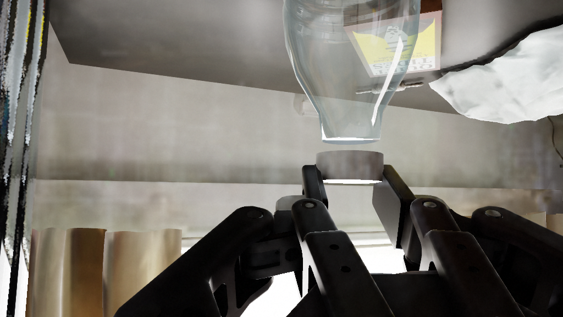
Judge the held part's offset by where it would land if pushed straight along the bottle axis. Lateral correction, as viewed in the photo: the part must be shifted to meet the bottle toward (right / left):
Right
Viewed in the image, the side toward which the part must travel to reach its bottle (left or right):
Right
